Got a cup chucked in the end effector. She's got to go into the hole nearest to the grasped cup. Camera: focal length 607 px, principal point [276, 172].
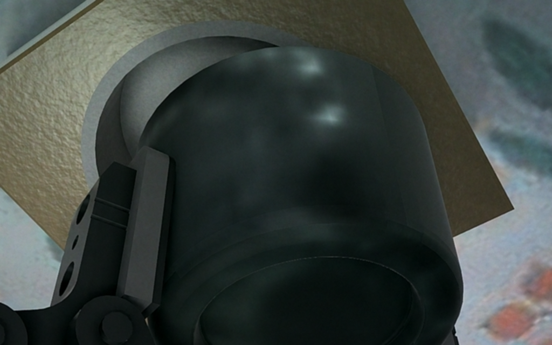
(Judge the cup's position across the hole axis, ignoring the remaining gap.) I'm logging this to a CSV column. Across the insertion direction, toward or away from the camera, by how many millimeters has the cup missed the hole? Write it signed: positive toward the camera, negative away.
7.3

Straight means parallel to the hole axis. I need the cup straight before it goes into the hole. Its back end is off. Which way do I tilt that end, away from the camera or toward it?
Toward the camera.

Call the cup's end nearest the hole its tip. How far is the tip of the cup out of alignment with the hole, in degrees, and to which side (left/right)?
9 degrees, left

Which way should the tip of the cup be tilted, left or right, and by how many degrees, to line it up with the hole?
Right, 9 degrees

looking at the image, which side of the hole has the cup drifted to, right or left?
right

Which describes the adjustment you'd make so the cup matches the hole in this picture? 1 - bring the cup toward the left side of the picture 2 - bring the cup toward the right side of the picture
1
